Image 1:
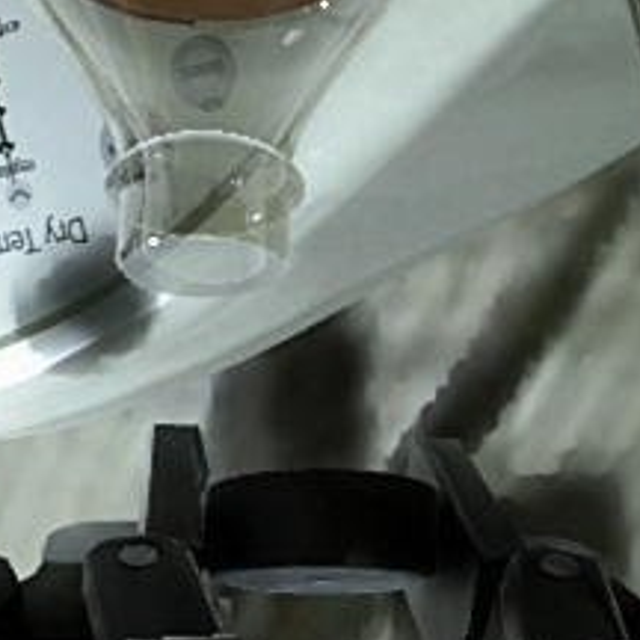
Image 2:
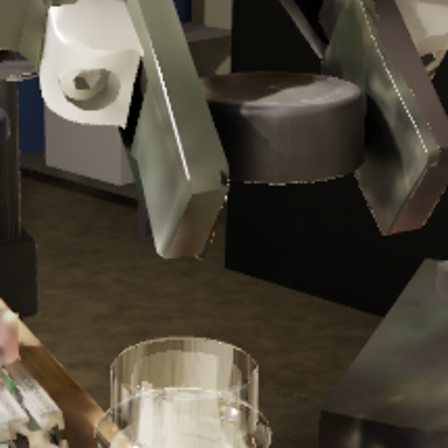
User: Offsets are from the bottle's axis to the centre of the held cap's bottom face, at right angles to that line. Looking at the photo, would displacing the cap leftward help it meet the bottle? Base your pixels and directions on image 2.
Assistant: Yes
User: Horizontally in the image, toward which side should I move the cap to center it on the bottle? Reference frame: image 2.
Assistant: The left.
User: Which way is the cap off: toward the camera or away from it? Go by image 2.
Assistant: Away from the camera, 9.7 mm.
